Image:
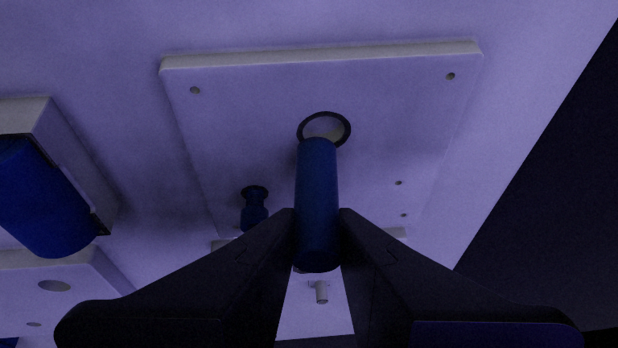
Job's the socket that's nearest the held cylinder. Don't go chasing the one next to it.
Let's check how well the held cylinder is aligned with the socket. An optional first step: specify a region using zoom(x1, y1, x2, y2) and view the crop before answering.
zoom(170, 50, 410, 290)
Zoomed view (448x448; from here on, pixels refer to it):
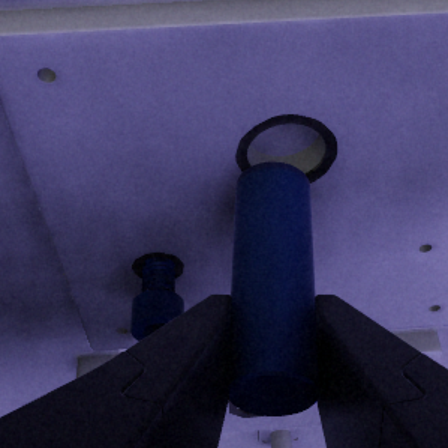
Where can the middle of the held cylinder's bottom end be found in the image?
[273, 186]
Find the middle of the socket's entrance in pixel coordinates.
[286, 153]
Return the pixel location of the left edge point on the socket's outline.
[246, 159]
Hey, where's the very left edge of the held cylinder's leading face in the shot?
[236, 189]
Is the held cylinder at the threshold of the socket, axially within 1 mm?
No
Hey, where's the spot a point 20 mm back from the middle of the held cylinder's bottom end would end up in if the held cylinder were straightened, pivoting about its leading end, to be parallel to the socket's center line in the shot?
[282, 260]
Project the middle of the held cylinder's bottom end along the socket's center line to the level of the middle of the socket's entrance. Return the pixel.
[271, 171]
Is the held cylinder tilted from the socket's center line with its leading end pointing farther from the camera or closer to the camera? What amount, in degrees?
1.5 deg farther
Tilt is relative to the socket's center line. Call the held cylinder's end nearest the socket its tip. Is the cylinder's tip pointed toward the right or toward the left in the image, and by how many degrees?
Toward the right, 5.4°
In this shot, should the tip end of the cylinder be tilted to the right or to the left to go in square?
It should be tilted to the left.
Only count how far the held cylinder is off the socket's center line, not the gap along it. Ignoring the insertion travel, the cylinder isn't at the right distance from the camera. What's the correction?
Bring it closer to the camera.
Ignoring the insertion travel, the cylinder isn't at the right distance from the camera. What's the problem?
It's too far from the camera.
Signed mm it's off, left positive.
4 mm
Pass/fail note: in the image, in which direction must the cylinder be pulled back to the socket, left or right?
Right
